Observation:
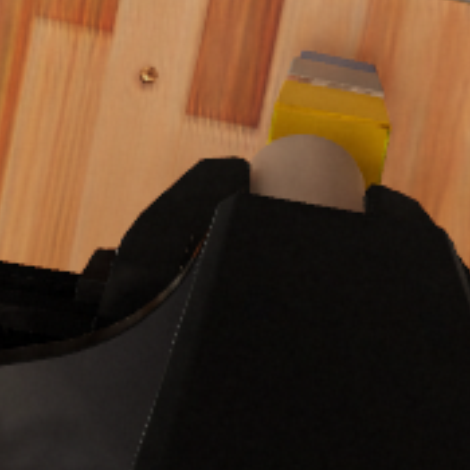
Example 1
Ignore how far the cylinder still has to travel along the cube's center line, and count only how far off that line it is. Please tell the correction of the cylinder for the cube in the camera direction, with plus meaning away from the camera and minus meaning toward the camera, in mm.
-3.2 mm
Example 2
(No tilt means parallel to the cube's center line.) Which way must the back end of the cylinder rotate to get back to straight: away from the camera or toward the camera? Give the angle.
Toward the camera, 9°
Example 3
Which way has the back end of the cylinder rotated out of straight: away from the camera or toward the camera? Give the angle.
Away from the camera, 9°
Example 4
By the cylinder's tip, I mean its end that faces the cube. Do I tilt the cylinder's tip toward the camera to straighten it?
No.
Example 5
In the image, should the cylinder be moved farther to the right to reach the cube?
Yes
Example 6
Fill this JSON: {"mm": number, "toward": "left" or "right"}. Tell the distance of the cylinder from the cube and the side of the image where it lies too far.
{"mm": 4.5, "toward": "left"}
